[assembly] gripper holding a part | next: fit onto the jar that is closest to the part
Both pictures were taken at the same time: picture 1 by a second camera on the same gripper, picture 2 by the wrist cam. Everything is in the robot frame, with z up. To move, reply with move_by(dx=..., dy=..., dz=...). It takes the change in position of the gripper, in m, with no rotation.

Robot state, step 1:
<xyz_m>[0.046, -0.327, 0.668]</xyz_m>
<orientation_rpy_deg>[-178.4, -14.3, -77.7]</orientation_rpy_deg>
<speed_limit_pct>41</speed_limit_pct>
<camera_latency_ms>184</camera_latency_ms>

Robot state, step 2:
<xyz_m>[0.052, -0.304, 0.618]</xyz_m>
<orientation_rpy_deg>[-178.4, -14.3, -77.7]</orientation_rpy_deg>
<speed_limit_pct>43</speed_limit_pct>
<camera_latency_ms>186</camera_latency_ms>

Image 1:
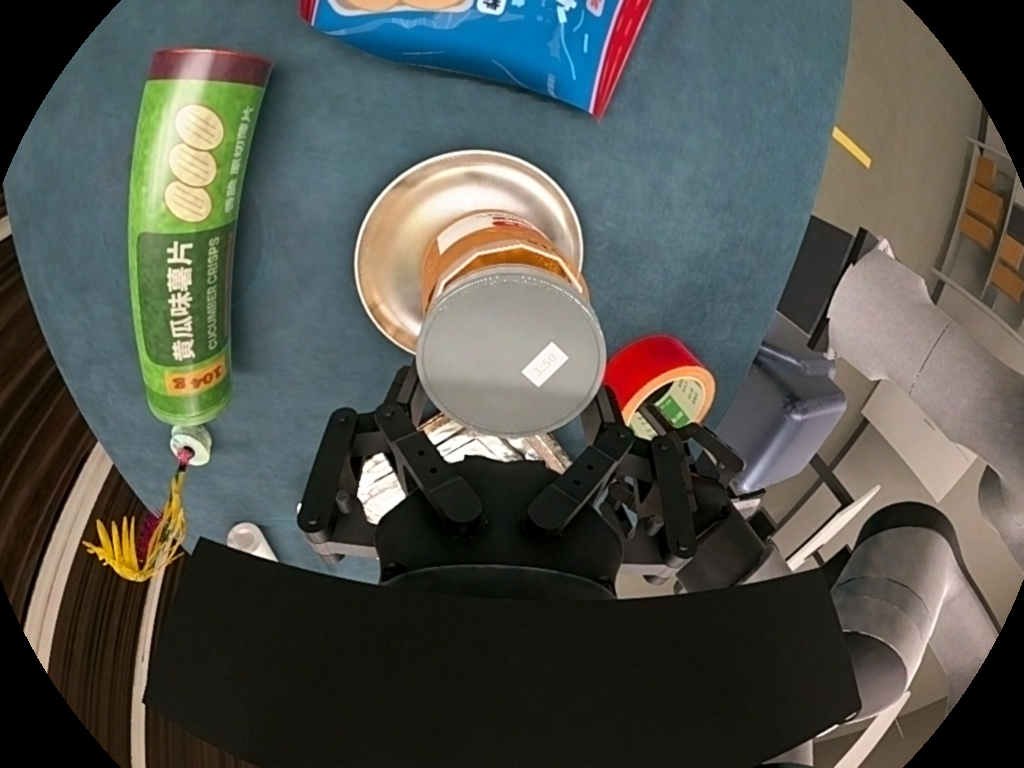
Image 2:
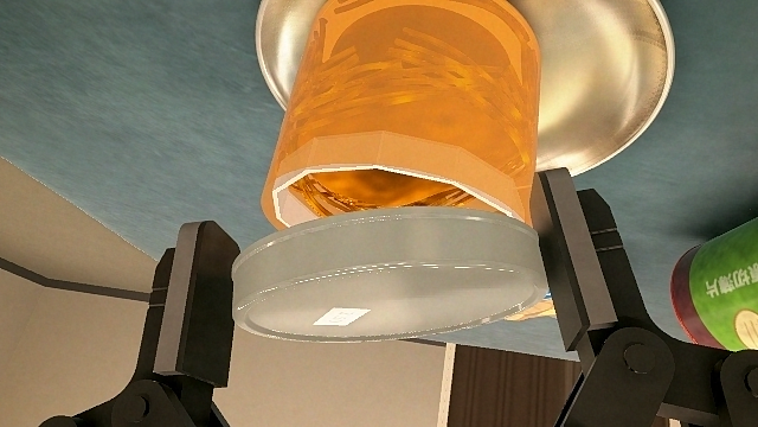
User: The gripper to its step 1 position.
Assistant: move_by(dx=-0.006, dy=-0.023, dz=0.050)
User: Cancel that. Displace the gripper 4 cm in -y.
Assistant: move_by(dx=0.000, dy=-0.040, dz=0.000)
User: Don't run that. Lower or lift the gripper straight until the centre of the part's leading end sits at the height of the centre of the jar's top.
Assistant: move_by(dx=0.000, dy=0.000, dz=-0.015)
